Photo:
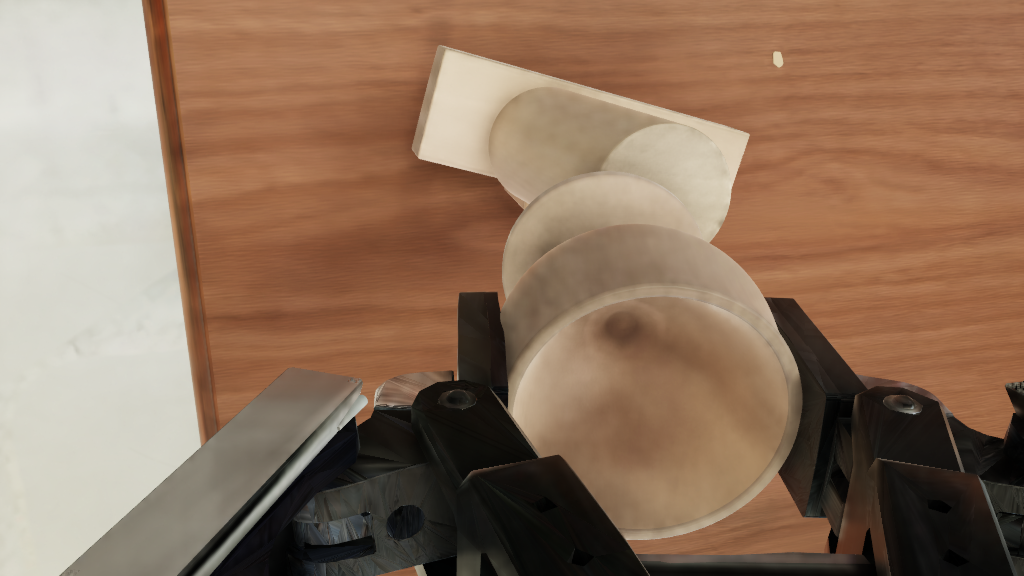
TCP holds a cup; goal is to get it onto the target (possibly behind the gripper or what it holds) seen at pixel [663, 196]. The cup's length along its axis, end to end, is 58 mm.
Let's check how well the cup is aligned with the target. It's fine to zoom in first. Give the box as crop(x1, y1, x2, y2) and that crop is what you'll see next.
crop(360, 50, 830, 520)
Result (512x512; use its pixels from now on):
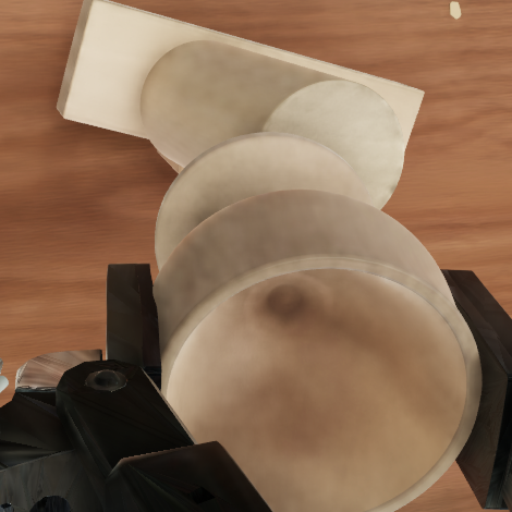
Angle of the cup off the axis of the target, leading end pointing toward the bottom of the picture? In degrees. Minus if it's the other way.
-8
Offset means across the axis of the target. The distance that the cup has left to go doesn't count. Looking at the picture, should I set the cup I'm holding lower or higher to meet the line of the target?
higher
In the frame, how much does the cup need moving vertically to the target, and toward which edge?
11.7 mm, toward the top edge
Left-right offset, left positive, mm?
15.8 mm
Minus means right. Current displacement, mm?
15.8 mm
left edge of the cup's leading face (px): (154, 232)
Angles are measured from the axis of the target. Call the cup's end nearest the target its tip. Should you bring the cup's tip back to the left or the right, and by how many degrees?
The left, 10°
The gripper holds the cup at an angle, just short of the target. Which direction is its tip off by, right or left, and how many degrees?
Right, 10 degrees
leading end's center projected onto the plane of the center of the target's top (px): (251, 222)
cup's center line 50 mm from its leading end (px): (307, 375)
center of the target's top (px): (330, 159)
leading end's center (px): (263, 233)
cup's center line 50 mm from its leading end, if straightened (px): (369, 330)
